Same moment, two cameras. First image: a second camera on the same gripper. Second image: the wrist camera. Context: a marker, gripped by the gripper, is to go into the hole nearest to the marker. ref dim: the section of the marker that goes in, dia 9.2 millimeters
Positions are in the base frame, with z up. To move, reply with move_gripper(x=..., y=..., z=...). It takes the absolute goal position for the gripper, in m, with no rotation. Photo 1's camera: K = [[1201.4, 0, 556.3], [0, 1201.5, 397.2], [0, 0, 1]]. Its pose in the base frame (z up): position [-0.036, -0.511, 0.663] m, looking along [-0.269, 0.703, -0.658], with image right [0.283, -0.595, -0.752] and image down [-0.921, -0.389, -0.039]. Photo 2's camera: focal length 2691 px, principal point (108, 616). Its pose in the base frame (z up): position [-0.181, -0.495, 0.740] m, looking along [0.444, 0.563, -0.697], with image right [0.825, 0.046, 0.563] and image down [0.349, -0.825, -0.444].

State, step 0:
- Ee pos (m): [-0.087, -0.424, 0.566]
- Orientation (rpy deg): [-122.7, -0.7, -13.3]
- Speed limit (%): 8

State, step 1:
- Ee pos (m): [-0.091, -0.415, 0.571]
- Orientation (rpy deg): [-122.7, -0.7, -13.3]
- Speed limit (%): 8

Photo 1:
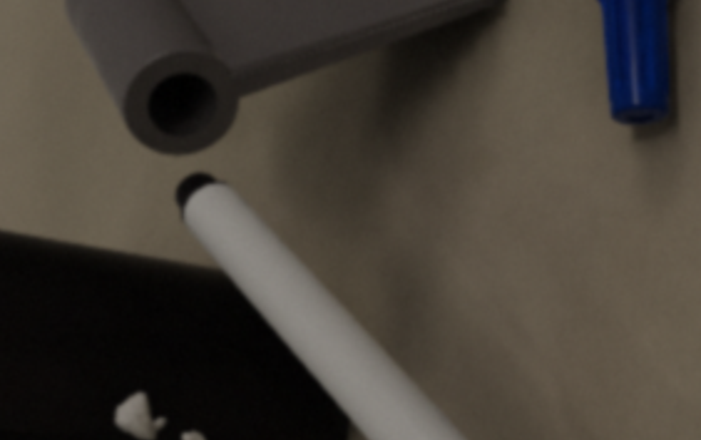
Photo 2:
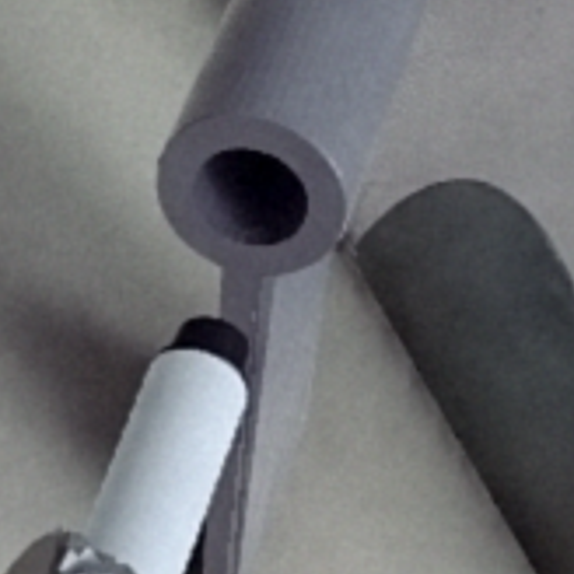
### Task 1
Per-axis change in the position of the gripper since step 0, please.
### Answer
[-0.004, 0.009, 0.005]
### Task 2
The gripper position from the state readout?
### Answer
[-0.091, -0.415, 0.571]
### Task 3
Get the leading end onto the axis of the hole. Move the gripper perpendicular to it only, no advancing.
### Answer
move_gripper(x=-0.090, y=-0.415, z=0.564)
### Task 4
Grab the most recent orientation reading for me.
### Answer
[-122.7, -0.7, -13.3]
